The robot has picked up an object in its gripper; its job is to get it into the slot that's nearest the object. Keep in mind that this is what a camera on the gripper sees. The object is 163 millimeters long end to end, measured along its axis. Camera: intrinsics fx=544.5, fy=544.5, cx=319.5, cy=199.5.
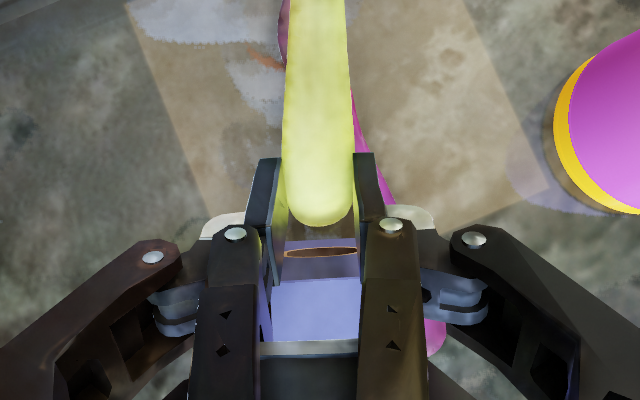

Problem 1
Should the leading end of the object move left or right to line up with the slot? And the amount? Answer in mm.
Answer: right, 0.1 mm
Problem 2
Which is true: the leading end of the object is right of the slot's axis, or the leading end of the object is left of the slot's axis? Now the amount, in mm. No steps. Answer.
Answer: left, 0.1 mm
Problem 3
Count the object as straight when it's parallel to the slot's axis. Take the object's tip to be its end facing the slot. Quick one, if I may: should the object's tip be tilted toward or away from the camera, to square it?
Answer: Toward
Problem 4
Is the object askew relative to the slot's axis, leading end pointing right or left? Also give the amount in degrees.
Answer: right, 0.7°
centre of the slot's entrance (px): (322, 252)
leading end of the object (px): (320, 225)
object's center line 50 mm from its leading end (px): (315, 80)
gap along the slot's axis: 10.5 mm
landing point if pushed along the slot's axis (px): (321, 252)
